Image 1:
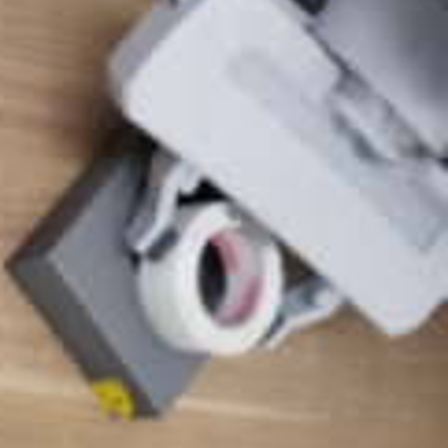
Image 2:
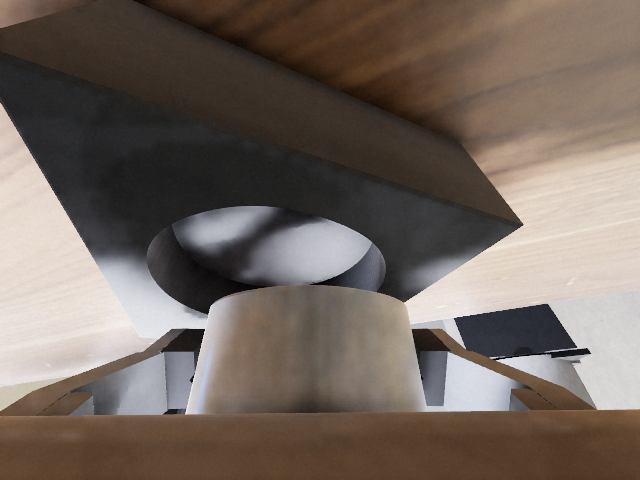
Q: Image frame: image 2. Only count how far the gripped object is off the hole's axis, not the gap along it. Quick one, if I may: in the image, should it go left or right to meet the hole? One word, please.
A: left

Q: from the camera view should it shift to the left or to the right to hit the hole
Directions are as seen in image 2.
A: to the left

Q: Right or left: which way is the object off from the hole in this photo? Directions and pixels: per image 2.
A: It's off to the right.

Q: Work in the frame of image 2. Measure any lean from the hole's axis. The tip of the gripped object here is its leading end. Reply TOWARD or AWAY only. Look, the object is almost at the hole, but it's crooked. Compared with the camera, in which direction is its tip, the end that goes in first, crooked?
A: TOWARD

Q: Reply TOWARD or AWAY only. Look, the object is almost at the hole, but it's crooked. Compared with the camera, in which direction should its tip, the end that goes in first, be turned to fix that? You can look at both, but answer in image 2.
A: AWAY

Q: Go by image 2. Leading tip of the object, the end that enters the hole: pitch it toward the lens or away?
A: Away

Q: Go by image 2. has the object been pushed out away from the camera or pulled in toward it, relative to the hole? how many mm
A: pushed out away from the camera, 15 mm
